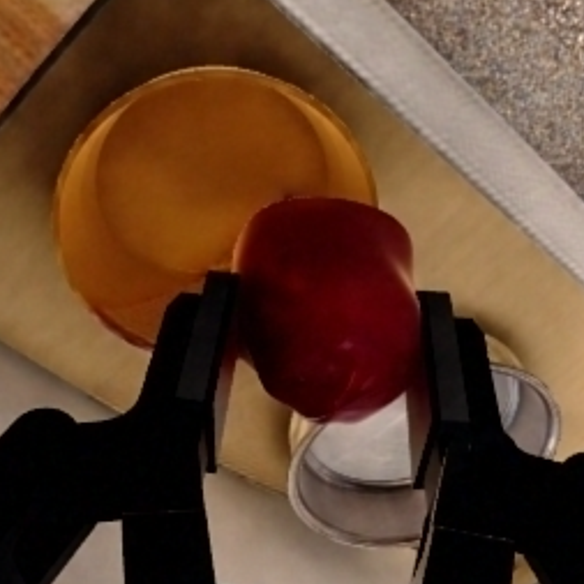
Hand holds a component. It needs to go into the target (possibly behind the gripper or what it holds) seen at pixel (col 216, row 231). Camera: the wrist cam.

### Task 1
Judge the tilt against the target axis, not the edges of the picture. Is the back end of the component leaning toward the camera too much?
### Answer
No
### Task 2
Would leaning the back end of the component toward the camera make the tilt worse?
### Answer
No
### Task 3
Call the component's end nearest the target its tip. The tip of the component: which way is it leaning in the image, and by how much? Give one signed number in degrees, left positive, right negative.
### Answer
-7°
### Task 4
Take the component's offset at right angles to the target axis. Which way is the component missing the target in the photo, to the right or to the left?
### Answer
It's missing it to the right.
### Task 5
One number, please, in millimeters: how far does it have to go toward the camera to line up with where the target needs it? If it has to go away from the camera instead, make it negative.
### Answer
+5.0 mm
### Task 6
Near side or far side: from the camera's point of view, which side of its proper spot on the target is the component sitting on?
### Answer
Far side
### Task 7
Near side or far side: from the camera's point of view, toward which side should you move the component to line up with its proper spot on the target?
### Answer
Near side
